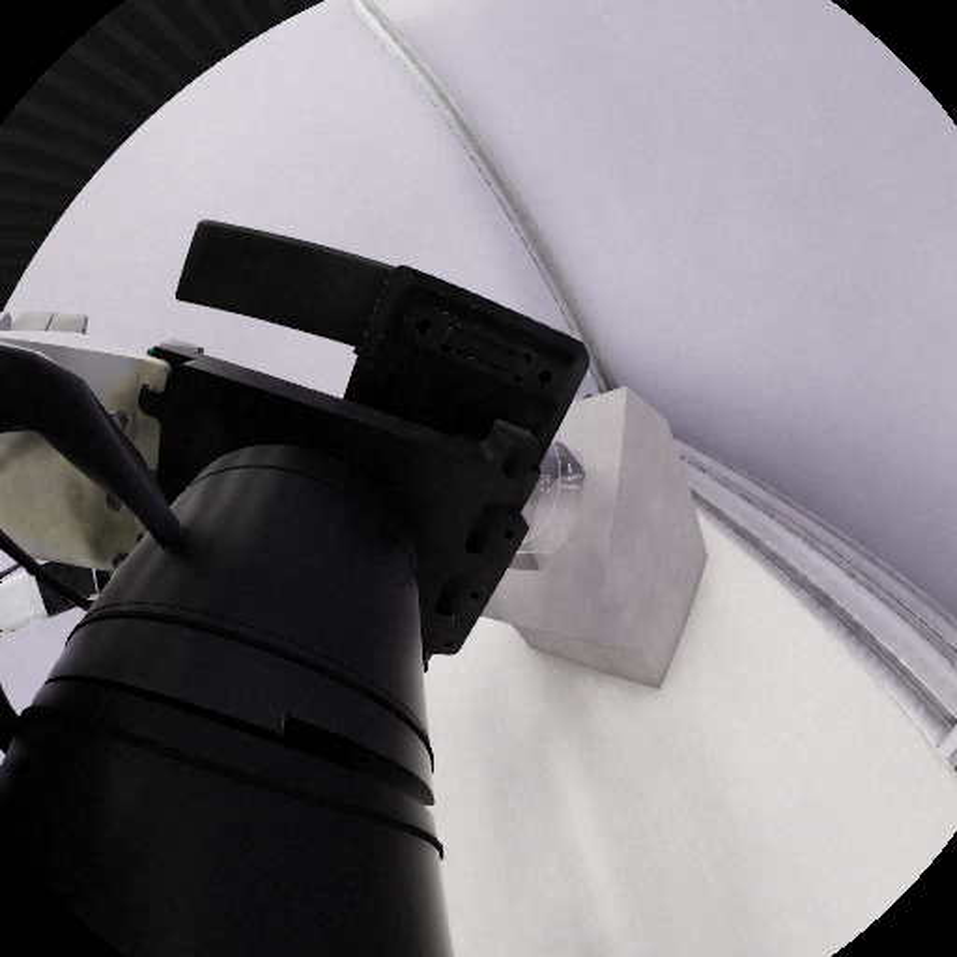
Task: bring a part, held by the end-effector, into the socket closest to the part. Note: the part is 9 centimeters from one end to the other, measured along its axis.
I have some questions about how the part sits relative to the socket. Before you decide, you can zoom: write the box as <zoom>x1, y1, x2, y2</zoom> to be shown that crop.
<zoom>480, 360, 790, 670</zoom>
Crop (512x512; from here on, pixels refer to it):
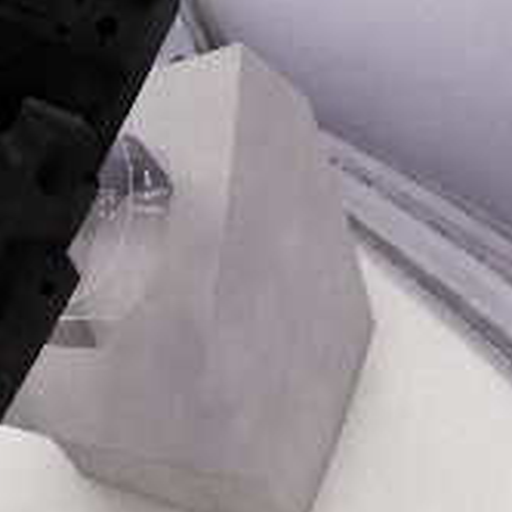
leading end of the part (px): (94, 213)
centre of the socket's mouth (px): (84, 239)
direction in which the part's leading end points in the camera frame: [0.84, 0.19, 0.50]
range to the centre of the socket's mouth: 22.2 cm
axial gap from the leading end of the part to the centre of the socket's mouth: 1.42 cm
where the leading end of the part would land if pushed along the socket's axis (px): (127, 228)

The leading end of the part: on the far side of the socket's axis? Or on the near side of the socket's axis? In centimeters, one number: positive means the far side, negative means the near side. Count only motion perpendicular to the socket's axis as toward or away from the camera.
-1.73

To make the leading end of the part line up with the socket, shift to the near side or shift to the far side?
far side

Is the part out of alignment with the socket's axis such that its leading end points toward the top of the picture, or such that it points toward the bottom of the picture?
up

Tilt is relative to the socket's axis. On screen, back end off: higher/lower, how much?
Lower, 9°

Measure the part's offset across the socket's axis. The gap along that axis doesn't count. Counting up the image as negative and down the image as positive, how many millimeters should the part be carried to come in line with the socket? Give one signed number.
+8.5 mm

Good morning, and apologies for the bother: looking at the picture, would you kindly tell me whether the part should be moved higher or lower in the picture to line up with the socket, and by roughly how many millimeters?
Lower, by 8.5 mm
